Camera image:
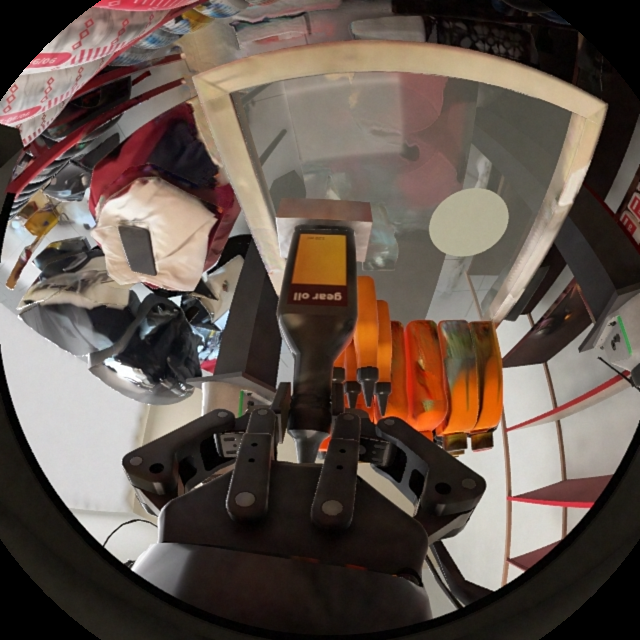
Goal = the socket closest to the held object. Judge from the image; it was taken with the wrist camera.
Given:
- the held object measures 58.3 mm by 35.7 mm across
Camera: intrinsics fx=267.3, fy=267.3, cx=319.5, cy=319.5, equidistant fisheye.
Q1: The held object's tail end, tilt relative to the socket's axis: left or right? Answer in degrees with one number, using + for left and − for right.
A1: 0
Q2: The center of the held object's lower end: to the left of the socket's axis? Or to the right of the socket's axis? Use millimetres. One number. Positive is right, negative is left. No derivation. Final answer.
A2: 0.2
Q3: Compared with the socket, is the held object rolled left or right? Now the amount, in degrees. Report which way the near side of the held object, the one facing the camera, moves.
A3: Left, 2°
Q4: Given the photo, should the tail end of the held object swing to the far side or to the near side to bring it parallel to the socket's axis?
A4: Far side
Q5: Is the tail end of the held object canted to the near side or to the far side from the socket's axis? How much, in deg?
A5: Near side, 2°
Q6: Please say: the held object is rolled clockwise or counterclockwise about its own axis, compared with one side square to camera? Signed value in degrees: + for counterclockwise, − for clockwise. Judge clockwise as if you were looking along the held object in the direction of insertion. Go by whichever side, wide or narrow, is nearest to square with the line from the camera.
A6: 4
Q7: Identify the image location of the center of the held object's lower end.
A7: (323, 242)
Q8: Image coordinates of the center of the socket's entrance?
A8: (323, 240)
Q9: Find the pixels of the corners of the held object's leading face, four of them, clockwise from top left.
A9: (293, 228), (354, 229), (351, 256), (295, 254)
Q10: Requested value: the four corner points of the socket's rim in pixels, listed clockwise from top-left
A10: (291, 224), (356, 227), (352, 255), (293, 252)
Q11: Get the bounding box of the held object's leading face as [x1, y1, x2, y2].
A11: [293, 228, 354, 256]
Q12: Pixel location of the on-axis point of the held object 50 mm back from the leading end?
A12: (320, 280)
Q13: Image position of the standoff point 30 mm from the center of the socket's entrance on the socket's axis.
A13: (322, 262)
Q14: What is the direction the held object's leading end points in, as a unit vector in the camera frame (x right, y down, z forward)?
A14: [0.06, -0.82, 0.57]
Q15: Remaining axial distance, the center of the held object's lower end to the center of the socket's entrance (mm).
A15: 3.5 mm
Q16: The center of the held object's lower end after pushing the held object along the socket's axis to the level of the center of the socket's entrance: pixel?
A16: (323, 240)
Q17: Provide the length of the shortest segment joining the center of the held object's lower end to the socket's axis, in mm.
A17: 0.3 mm
